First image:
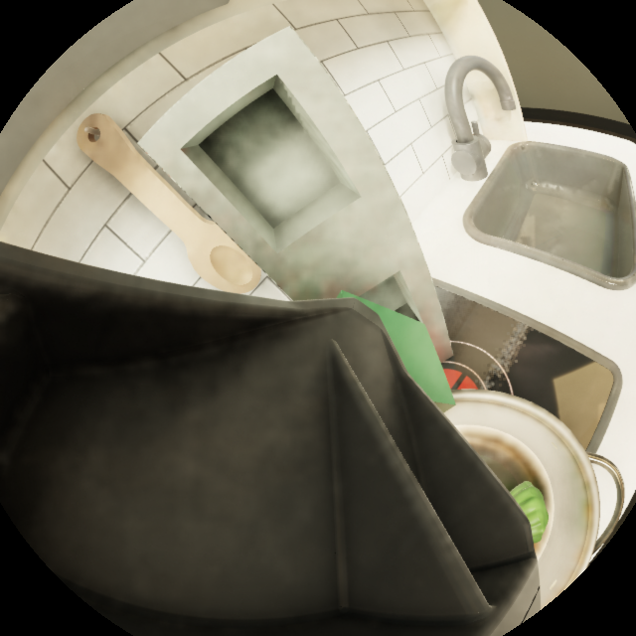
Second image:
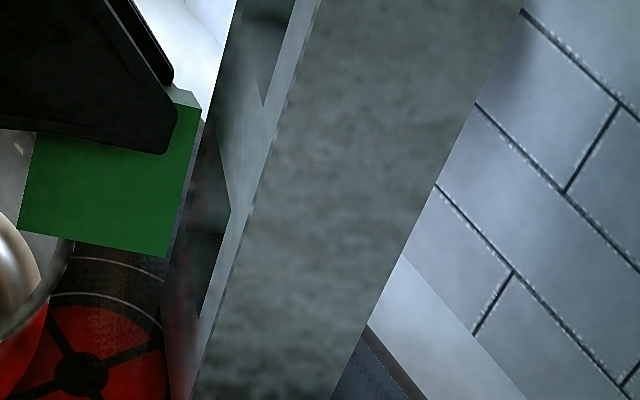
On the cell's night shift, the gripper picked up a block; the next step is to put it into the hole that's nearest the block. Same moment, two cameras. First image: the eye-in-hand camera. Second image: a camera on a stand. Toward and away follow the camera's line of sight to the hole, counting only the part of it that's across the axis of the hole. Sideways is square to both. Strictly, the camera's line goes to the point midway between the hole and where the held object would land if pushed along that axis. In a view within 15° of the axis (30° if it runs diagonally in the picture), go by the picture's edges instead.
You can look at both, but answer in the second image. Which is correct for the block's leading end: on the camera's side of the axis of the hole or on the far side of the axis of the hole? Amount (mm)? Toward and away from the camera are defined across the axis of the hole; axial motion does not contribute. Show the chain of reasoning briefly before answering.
The second image: leading end at (179, 172), hole at (205, 222)
The first image: leading end at (367, 331), hole at (385, 322)
Let g be the gap along the axis, d the offset away from the second image's camera, and s the offset downward in the second image
s ≈ -12.9 mm
In the second image it looks 7.3 mm out along the axis: 0.97 g + 0.22 d + 0.01 s = 7.3
In the first image it looks -7.6 mm across the axis (right is positive): -0.67 d + 0.75 s = -7.6
Solving: g = 8.4 mm, d = -3.1 mm
Answer: 3.1 mm to the camera's side
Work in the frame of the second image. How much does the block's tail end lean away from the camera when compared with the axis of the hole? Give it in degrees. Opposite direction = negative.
3
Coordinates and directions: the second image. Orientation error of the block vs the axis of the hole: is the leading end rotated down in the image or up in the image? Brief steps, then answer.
Leading end at (179, 172)
30 mm back along its center line: (62, 146)
If it were straight, that would be at (60, 167)
The difference has a component of 20.5 px up in the image
At about 3.99 px/mm, that's 20.5 / 3.99 = 5.1 mm
Its tail end leans asin(5.1 / 30) = 10° that way, so its leading end points down in the image
Answer: down
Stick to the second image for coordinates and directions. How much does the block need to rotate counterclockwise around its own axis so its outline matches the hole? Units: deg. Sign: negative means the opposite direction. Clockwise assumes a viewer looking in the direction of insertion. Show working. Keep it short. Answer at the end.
Across its leading end, its midline runs from (161, 242) to (196, 99)
Matched to the hole, that would run from (161, 221) to (198, 118)
So it's rolled about 31° counterclockwise
Answer: -31
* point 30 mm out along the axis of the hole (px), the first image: (415, 377)
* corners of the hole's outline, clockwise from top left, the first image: (331, 313), (400, 270), (425, 329), (373, 361)
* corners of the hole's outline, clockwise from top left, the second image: (213, 121), (231, 211), (198, 320), (184, 232)
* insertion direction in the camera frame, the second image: [0.94, 0.03, 0.33]
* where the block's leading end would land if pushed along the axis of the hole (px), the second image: (210, 173)
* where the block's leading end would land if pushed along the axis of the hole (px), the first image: (361, 317)
